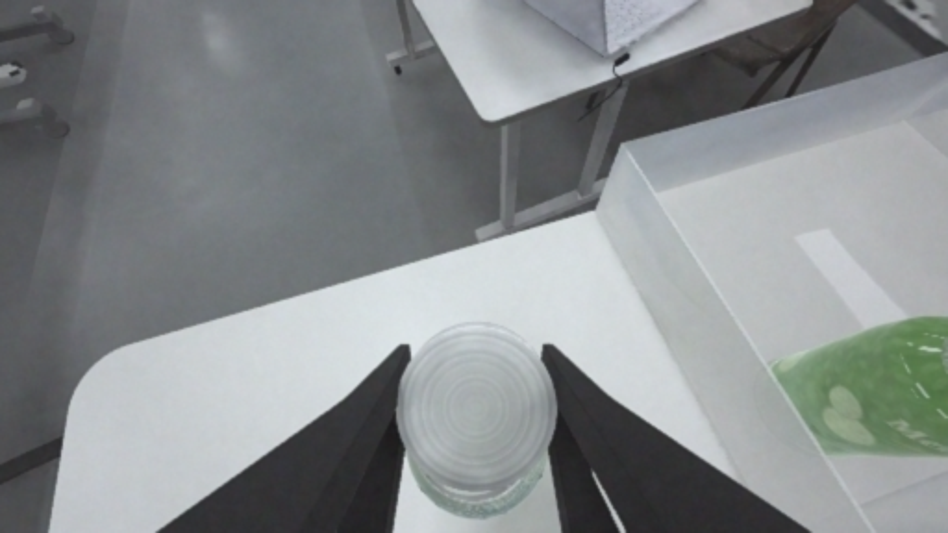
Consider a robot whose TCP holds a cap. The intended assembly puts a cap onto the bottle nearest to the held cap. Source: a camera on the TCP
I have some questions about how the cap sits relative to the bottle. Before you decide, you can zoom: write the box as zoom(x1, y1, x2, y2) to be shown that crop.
zoom(300, 213, 620, 533)
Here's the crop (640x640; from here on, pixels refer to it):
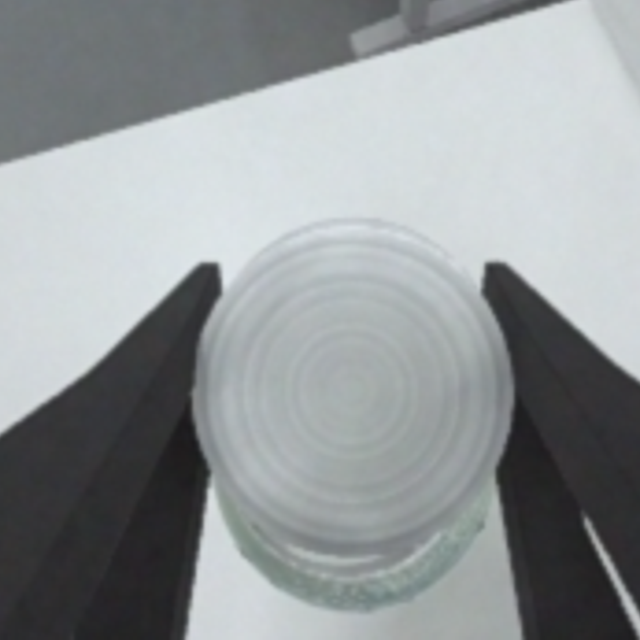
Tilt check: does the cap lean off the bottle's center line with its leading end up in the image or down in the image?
up
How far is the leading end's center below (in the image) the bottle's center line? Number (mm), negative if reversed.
-8
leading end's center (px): [353, 364]
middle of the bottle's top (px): [340, 431]
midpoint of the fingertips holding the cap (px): [352, 293]
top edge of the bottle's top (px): [340, 313]
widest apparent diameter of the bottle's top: 251 px
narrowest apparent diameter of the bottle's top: 231 px
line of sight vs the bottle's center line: 5 degrees
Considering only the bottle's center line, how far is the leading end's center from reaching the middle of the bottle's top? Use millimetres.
Unclear when looking along the axis: about 10 to 23 mm. A look from the side would help.
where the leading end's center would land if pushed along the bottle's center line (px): [357, 377]
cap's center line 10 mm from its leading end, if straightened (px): [349, 353]
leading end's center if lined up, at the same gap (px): [333, 424]
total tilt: 22 degrees
